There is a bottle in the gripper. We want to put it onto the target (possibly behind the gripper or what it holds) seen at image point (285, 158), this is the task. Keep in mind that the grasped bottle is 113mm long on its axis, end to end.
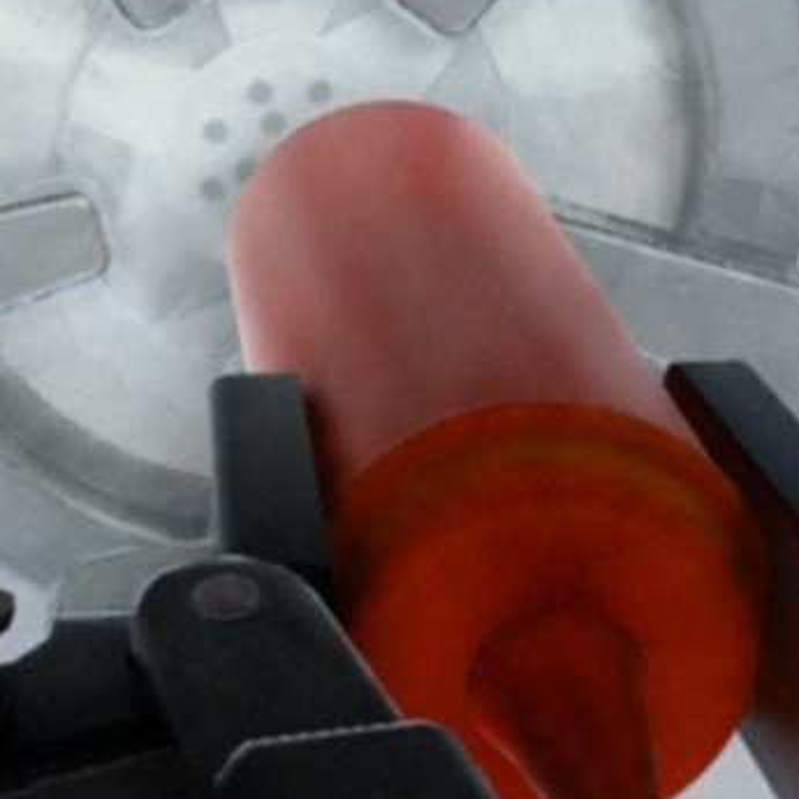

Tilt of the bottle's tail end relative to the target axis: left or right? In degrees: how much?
0°
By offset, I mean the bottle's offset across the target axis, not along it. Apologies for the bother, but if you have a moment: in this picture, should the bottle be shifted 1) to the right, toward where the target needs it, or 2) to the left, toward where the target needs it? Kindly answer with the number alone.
2
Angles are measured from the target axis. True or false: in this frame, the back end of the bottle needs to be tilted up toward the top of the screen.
True
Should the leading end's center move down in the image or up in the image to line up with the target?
up
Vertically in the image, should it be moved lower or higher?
Higher
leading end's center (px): [382, 246]
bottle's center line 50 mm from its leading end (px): [453, 427]
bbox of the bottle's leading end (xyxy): [227, 96, 539, 389]
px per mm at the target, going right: 8.1
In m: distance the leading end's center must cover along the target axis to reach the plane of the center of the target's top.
Can't tell exactly from nearly end-on: about 0.007 to 0.032 m. A look from the side would settle it.
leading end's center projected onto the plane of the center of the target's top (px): [364, 213]
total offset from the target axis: 0.012 m
